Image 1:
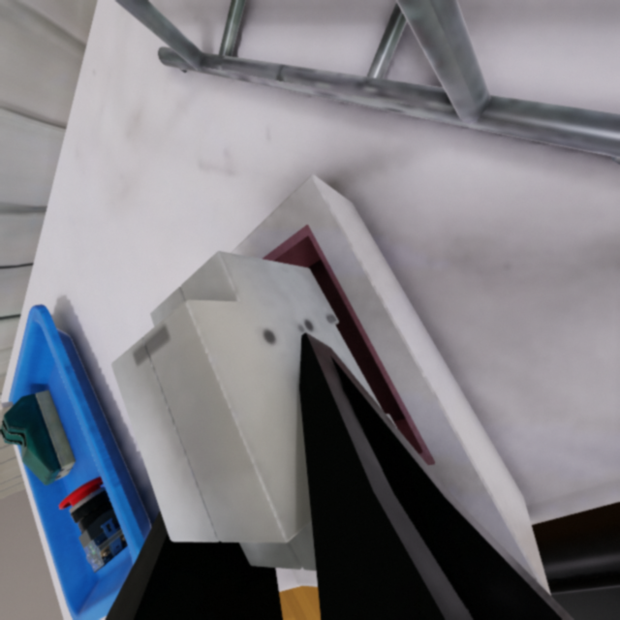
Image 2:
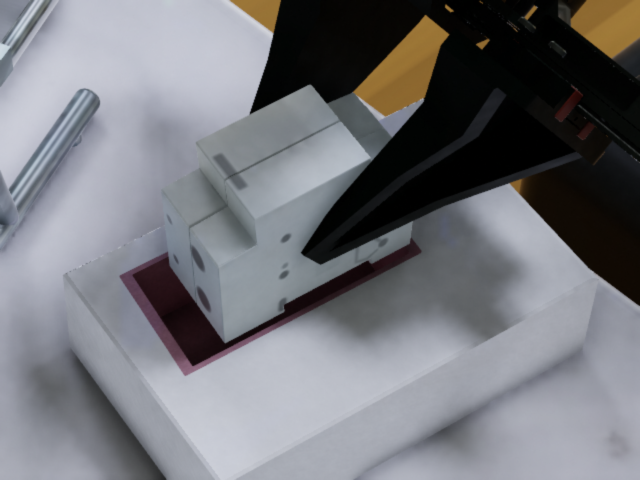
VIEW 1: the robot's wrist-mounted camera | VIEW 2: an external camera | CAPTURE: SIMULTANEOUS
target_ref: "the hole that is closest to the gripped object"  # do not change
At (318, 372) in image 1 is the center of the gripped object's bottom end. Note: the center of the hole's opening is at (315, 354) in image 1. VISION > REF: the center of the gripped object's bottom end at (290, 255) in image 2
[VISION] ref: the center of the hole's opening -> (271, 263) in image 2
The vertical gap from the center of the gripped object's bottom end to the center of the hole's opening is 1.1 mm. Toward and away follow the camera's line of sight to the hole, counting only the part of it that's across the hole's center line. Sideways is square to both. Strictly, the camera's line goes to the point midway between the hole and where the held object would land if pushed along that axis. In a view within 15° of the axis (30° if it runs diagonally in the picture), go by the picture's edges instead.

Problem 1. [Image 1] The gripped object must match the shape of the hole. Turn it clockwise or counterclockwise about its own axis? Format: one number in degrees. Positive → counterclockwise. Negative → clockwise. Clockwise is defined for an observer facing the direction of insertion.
-1
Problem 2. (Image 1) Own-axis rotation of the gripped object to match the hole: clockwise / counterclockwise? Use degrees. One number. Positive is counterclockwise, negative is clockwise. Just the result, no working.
-1
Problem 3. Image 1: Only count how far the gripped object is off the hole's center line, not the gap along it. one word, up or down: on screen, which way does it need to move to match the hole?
up
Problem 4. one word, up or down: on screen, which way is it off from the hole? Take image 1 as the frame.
down
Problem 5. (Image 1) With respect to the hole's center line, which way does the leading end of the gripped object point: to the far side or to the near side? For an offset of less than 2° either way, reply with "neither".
neither
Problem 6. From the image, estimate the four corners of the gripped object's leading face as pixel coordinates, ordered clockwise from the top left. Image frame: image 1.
(247, 308), (306, 261), (415, 458), (331, 477)
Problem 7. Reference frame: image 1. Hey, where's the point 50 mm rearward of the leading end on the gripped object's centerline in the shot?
(189, 457)
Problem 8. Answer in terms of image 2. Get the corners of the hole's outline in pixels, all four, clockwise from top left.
(125, 278), (344, 169), (415, 250), (192, 366)
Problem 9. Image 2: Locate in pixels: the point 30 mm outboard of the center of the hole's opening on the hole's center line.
(273, 199)
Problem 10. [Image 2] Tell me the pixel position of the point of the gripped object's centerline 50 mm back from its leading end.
(298, 143)
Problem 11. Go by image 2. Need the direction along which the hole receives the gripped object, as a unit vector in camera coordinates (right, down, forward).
[-0.03, 0.62, 0.78]
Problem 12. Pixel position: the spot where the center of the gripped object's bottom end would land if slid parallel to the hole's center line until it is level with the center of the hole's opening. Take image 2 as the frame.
(290, 258)
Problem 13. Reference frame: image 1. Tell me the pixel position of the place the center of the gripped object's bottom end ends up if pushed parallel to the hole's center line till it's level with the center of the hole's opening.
(320, 371)
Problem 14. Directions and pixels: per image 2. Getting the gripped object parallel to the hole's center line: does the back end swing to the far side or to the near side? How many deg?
near side, 1°
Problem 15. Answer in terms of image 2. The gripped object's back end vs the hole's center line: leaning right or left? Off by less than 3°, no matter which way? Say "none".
none
